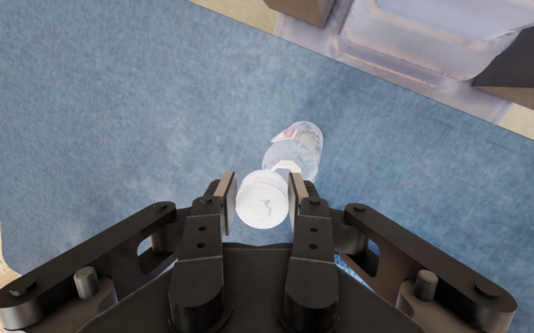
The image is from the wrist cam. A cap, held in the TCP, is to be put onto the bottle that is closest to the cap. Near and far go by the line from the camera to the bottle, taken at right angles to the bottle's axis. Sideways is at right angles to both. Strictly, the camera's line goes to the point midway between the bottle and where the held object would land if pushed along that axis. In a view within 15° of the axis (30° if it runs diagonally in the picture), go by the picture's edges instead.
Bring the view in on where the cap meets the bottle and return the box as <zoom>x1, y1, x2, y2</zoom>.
<zoom>220, 120, 330, 230</zoom>
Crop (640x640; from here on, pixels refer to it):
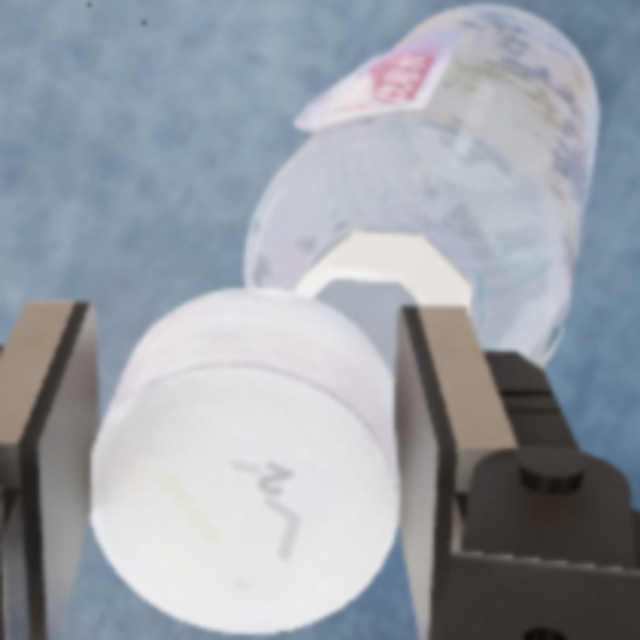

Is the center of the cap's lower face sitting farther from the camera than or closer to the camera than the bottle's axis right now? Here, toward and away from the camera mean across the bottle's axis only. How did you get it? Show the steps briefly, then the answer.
Leading end at (259, 412), bottle at (364, 355)
Gap along the axis ≈ 40.3 mm
Pushed straight on, it lands at (328, 300)
Its miss has a component of 30.6 px closer to the camera
Scale that way ≈ 6.42 px/mm
Offset = 30.6 / 6.42 = 4.8 mm
Answer: Closer

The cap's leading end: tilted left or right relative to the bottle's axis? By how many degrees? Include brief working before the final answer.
Leading end at (259, 412)
20 mm back along its center line: (241, 500)
If it were straight, that would be at (212, 488)
The difference has a component of 31.6 px right
At about 9.52 px/mm, that's 31.6 / 9.52 = 3.3 mm
Its back end leans asin(3.3 / 20) = 9° that way, so its leading end points left
Answer: Left, 9 degrees

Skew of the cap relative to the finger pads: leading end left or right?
Right

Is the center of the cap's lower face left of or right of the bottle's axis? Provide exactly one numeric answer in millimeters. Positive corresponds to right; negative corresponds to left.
-8.3

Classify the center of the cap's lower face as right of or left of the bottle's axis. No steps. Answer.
Left

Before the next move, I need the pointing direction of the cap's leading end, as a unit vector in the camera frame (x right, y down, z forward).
[0.08, -0.37, 0.92]

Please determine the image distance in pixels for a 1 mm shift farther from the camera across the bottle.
6.4
